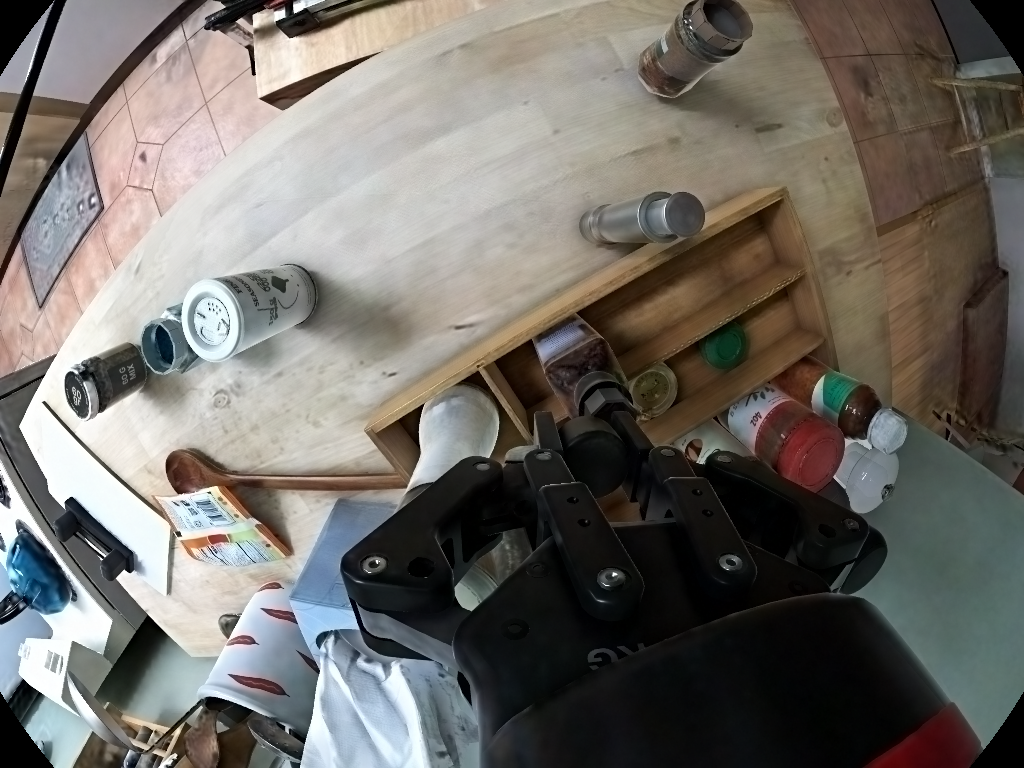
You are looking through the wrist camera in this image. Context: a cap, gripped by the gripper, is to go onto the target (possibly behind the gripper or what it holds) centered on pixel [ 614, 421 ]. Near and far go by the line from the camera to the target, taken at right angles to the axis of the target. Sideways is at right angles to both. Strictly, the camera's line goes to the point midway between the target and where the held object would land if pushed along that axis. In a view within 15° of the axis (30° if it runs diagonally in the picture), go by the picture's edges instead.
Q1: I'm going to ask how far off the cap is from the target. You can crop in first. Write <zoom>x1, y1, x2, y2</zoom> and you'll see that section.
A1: <zoom>440, 350, 660, 570</zoom>
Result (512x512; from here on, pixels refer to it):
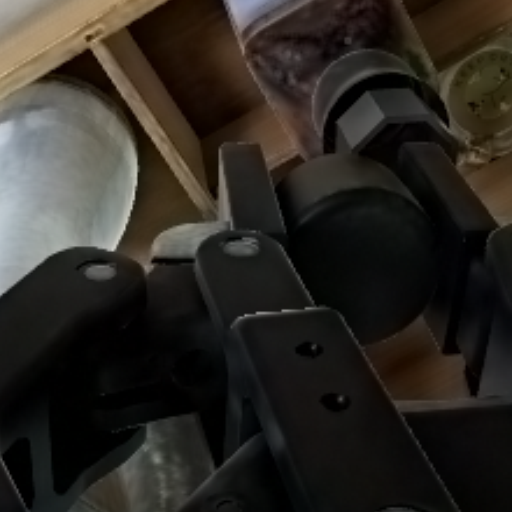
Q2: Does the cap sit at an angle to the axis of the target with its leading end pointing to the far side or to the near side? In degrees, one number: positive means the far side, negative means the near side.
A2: 5
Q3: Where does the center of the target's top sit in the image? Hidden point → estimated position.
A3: (404,166)
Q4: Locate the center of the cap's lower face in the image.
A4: (337,227)
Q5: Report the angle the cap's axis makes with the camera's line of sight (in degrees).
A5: 26
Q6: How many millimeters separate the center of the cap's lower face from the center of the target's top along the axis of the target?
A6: 16.6 mm
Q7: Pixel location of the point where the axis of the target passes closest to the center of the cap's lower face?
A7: (429,206)
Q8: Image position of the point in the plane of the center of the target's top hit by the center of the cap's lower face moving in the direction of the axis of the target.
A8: (319,185)
